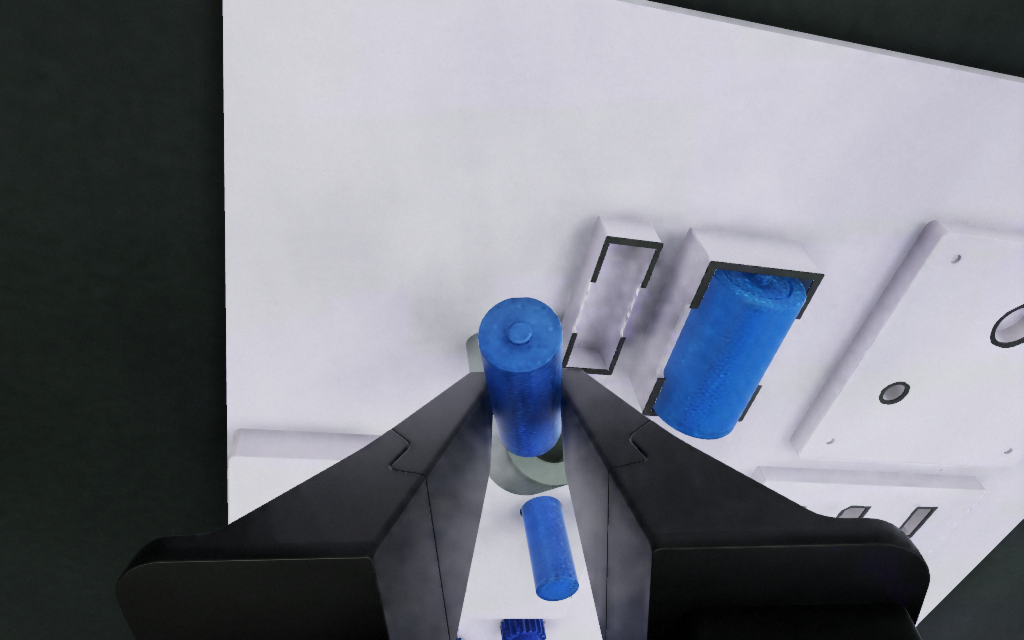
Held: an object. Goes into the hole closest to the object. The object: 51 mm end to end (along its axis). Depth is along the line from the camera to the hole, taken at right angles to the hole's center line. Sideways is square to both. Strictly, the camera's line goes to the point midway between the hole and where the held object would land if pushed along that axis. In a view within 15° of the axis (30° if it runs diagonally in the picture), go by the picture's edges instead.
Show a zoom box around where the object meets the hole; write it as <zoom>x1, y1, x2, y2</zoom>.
<zoom>470, 220, 790, 540</zoom>
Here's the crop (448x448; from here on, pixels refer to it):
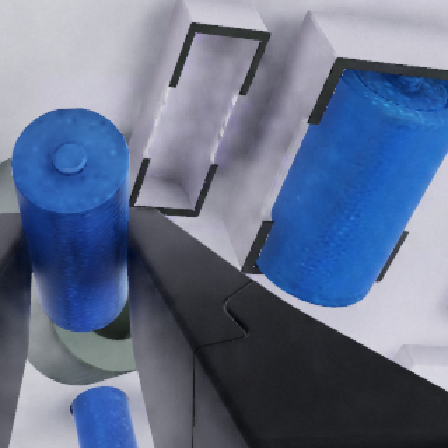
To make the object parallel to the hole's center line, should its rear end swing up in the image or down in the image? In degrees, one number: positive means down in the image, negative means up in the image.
17
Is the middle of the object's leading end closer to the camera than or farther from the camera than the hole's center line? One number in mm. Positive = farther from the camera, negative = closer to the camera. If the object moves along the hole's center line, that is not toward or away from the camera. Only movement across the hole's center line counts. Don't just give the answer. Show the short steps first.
Leading end at (82, 290), hole at (116, 298)
Gap along the axis ≈ 24.5 mm
Pushed straight in, it lands at (47, 312)
Its miss has a component of 67.8 px closer to the camera
Scale that way ≈ 5.08 px/mm
Offset = 67.8 / 5.08 = 13.3 mm
Answer: -13.3
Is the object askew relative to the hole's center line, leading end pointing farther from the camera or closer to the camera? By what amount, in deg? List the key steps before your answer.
Leading end at (82, 290)
50 mm back along its center line: (66, 157)
If it were straight, that would be at (196, 221)
The difference has a component of 70.6 px closer to the camera
At about 7.61 px/mm, that's 70.6 / 7.61 = 9.3 mm
Its rear end leans asin(9.3 / 50) = 11° that way, so its leading end points farther from the camera
Answer: 11 degrees farther
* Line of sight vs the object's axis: 19 degrees
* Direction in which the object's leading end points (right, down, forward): [0.06, 0.45, 0.89]
